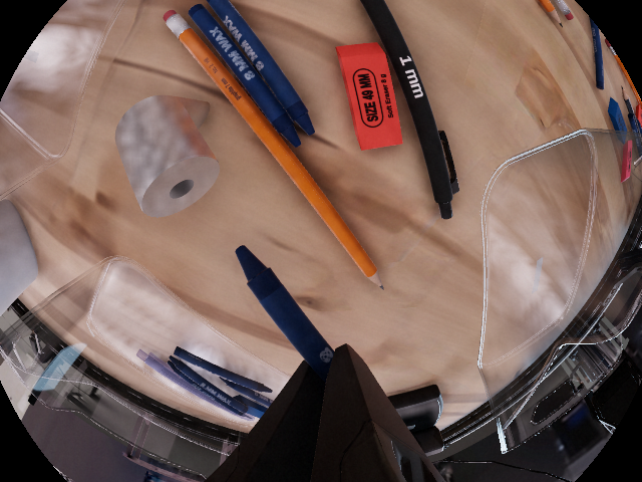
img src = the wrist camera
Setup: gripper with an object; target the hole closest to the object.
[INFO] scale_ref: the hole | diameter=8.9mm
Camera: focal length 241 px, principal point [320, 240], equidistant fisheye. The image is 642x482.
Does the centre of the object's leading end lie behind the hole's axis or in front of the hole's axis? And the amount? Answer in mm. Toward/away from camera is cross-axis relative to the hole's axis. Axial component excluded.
in front, 3.9 mm

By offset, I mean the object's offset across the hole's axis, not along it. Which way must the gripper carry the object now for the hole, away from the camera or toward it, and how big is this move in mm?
Away from the camera, 3.9 mm.
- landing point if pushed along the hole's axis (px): [193, 174]
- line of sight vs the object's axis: 81°

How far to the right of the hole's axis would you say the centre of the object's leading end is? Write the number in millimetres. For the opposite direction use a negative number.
5.3
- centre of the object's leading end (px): [239, 247]
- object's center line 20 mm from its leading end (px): [281, 307]
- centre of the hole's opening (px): [181, 189]
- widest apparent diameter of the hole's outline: 28 px
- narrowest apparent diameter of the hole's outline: 13 px
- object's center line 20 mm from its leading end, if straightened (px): [282, 307]
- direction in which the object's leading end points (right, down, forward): [-0.58, -0.82, -0.02]
